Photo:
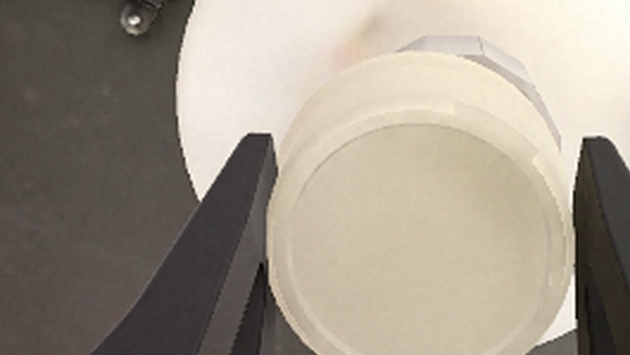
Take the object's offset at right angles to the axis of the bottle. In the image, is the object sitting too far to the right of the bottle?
No

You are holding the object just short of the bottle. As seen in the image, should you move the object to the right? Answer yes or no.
Yes

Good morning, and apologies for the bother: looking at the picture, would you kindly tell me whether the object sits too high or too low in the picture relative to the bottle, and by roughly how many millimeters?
Too low, by 2.6 mm
